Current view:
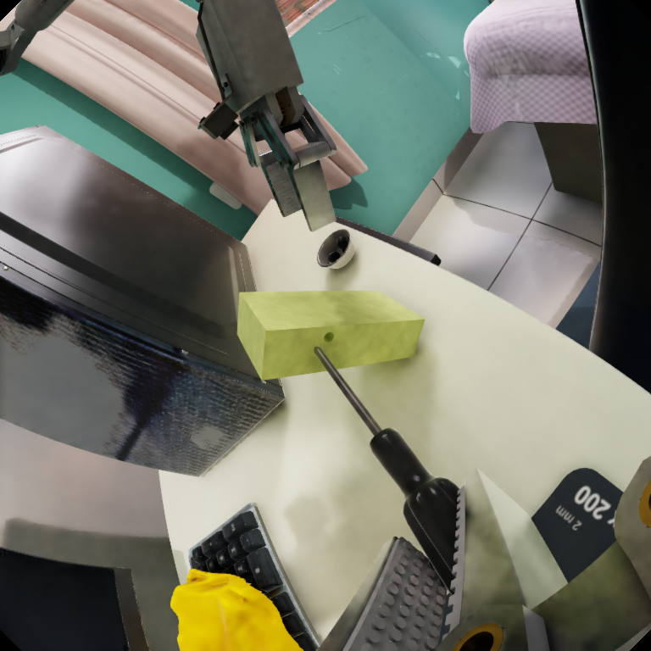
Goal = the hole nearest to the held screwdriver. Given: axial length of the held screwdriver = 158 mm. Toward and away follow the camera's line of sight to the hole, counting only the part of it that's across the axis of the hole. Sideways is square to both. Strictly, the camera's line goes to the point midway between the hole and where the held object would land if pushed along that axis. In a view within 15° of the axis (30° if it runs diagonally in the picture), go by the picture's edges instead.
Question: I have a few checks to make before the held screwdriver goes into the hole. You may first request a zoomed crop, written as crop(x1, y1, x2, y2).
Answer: crop(270, 300, 370, 400)
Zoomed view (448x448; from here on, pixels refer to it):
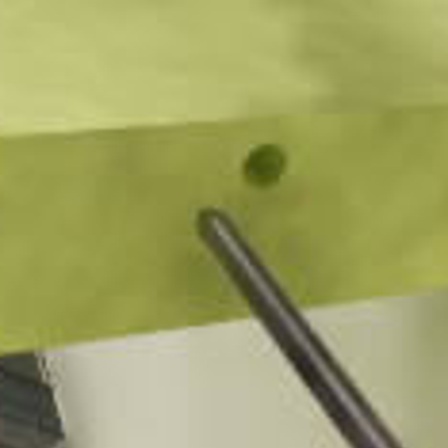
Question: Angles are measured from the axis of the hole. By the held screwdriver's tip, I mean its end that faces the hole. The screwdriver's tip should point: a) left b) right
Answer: a
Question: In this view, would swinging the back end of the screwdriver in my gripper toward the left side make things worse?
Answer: Yes
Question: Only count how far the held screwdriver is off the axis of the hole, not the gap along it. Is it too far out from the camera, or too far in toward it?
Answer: Too far in toward the camera, 6 mm.
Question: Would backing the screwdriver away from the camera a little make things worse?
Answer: No
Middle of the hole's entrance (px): [264, 166]
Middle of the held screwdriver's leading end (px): [191, 196]
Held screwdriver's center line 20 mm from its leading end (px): [267, 300]
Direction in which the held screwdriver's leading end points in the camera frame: [-0.41, -0.47, 0.78]
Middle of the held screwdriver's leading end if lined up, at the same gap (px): [272, 174]
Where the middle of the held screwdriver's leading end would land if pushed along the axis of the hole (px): [183, 188]
